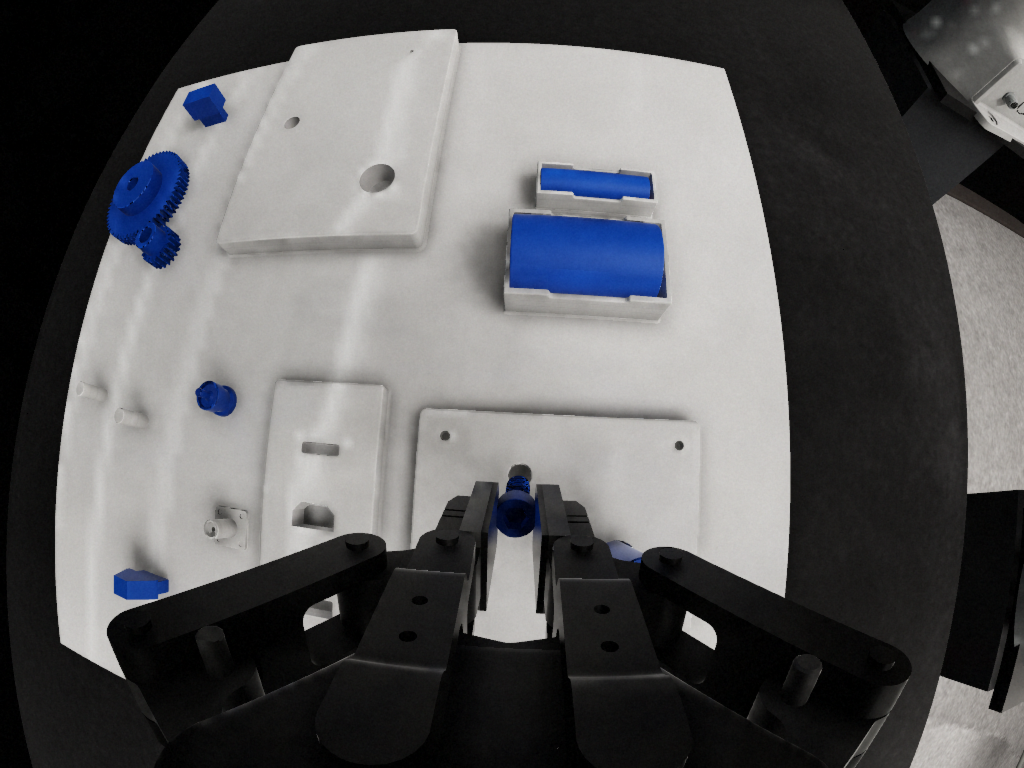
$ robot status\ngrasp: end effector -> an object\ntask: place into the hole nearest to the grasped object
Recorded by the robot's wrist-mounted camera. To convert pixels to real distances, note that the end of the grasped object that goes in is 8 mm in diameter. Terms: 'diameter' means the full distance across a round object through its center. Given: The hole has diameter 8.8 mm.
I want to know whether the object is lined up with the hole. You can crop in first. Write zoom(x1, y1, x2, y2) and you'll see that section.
zoom(450, 440, 550, 540)
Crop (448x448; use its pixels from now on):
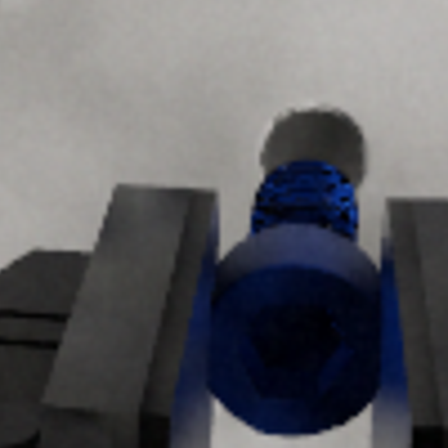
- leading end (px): [305, 207]
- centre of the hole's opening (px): [312, 156]
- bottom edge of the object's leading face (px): [306, 255]
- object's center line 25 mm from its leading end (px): [295, 334]
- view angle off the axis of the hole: 2°
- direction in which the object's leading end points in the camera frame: [0.04, -0.13, 0.99]

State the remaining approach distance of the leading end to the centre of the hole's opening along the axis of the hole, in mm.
Hard to tell from nearly end-on: roughly 7 to 25 mm. A side view would help.
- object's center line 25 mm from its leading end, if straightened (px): [306, 205]
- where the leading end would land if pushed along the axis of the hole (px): [305, 207]
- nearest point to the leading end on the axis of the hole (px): [313, 152]

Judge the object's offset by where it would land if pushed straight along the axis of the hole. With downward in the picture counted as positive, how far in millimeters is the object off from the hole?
+4.2 mm

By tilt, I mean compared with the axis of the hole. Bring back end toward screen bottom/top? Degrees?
Toward screen top, 20°

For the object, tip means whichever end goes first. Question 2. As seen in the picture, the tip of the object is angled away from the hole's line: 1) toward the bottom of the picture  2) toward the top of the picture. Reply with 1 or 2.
2

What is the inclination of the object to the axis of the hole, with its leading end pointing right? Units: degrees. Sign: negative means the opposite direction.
2

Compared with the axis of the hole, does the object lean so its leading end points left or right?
right
